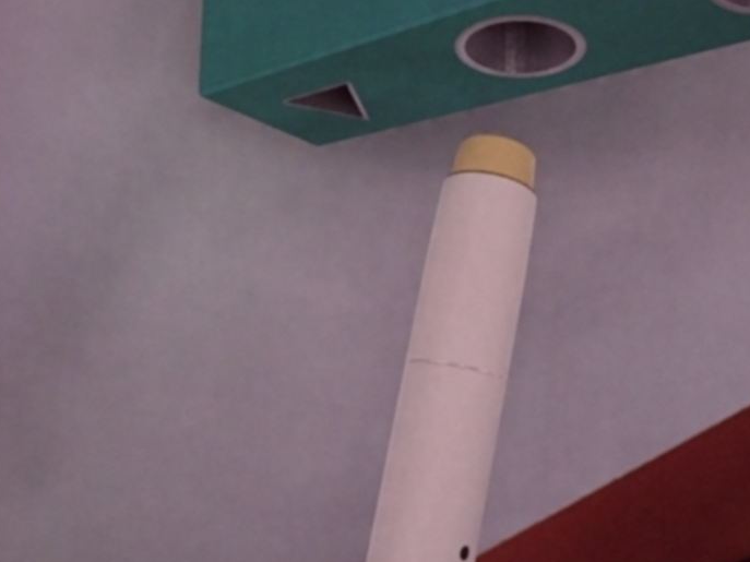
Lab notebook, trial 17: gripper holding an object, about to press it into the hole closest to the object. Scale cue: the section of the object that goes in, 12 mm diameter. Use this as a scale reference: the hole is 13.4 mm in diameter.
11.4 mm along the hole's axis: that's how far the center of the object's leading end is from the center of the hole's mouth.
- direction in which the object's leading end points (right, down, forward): [0.18, -0.97, 0.13]
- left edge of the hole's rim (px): (464, 48)
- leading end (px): (497, 150)

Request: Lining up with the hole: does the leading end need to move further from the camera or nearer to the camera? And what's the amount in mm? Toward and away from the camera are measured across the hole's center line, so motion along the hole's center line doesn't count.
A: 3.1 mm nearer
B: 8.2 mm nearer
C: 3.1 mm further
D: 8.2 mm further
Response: A
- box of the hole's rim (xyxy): [464, 20, 576, 73]

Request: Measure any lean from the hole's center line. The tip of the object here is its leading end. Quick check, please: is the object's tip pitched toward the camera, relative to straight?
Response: No

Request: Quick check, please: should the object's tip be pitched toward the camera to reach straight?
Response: Yes
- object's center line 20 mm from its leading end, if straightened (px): (494, 312)
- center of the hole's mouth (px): (520, 48)
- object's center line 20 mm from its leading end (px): (468, 307)
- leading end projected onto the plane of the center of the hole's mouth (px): (499, 60)
